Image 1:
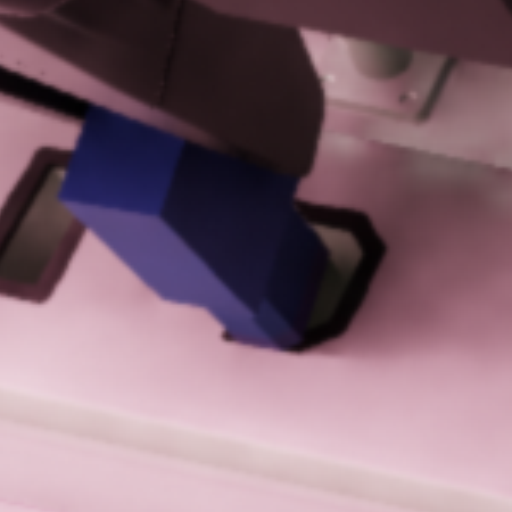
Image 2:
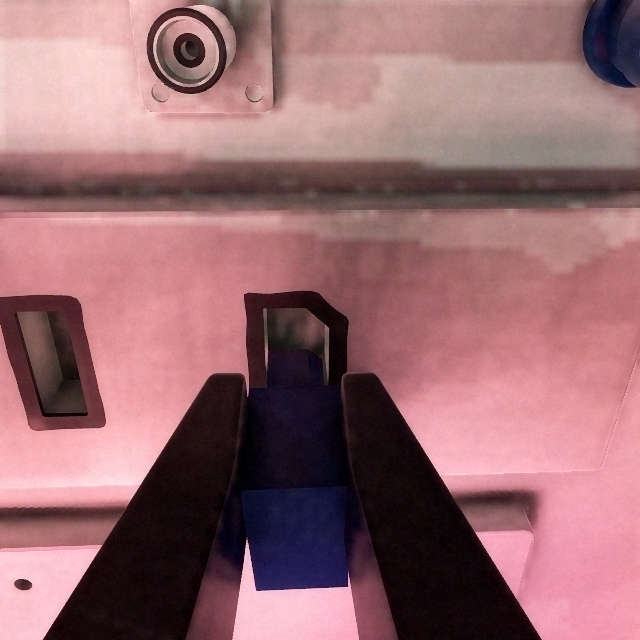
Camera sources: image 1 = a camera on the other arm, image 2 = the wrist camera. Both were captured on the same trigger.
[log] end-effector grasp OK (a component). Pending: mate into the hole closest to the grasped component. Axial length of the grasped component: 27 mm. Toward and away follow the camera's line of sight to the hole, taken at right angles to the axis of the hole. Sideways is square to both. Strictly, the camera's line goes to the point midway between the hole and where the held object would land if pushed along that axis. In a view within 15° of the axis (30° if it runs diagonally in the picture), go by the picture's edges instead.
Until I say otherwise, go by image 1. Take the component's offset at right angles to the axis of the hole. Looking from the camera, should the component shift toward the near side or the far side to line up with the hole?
Far side
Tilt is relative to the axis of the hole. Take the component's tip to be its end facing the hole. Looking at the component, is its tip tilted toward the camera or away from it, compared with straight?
away
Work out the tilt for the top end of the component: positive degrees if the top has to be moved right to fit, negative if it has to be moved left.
+6°
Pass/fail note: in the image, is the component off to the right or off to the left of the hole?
Off to the left
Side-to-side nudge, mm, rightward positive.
3.4 mm
